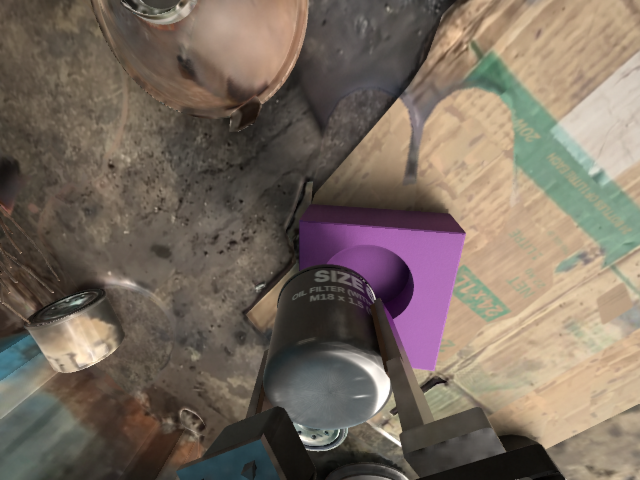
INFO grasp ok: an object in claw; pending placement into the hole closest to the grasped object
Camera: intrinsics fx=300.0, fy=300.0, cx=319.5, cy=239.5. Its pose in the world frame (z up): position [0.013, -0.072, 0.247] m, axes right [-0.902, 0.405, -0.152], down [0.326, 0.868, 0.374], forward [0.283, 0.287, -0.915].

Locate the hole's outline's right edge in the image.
(413, 293)
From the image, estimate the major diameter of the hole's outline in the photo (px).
94 px
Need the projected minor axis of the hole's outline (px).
80 px
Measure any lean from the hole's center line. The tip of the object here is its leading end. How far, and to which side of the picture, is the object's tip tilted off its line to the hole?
9° to the left
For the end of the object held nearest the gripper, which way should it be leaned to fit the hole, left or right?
left
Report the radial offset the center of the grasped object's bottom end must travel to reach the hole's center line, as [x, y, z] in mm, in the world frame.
[-25.1, 8.9, 0.0]
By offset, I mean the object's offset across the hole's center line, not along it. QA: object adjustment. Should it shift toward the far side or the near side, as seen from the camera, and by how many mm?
Near side, 4.1 mm
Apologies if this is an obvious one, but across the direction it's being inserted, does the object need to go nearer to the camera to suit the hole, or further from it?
nearer
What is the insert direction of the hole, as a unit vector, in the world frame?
[0.00, 0.00, -1.00]
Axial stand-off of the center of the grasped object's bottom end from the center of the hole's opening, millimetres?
24.2 mm
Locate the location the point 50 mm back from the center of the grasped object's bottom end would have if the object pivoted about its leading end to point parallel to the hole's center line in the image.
(314, 357)
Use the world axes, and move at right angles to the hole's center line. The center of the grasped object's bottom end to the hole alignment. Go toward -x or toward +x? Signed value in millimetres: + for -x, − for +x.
25.1
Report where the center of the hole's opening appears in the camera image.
(365, 287)
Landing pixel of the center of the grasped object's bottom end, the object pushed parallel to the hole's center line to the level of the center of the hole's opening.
(330, 286)
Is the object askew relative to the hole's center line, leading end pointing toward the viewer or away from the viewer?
toward
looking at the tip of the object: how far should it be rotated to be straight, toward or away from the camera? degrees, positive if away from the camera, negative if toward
+3°
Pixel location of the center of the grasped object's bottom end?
(326, 304)
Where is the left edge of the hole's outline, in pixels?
(320, 280)
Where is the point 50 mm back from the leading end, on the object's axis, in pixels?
(328, 362)
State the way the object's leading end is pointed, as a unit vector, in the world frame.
[0.11, -0.11, -0.99]
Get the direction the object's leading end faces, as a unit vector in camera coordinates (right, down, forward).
[0.01, -0.43, 0.90]
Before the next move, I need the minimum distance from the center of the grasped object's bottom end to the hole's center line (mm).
26.6 mm
